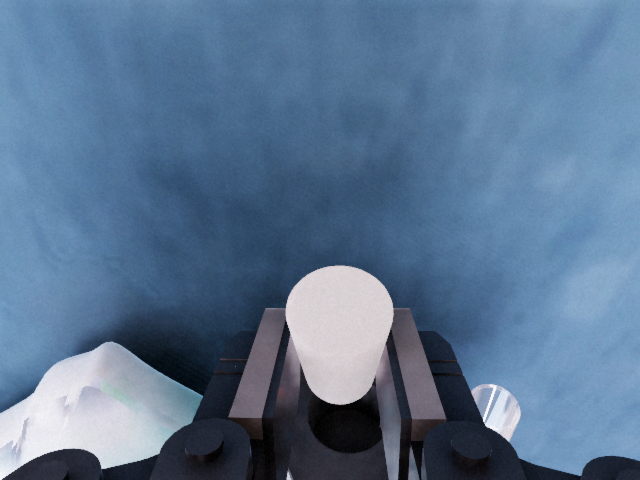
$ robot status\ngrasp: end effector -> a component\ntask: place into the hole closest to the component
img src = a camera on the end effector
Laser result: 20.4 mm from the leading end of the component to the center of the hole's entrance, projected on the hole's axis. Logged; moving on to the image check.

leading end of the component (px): (339, 371)
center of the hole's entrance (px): (348, 412)
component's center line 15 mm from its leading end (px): (339, 339)
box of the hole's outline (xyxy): [307, 377, 389, 453]
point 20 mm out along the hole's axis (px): (348, 366)
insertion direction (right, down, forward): [0.03, 0.77, 0.63]
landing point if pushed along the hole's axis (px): (340, 418)
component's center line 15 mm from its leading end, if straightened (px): (339, 328)

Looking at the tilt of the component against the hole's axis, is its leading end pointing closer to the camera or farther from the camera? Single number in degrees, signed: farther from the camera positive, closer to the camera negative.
10

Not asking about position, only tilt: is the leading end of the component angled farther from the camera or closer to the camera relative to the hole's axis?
farther

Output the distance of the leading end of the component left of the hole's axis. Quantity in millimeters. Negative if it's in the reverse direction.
2.1

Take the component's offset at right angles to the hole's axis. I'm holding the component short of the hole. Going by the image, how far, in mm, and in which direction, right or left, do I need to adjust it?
2.1 mm, right

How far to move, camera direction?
1.7 mm away from the camera.

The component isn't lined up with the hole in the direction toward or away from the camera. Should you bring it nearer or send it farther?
Farther
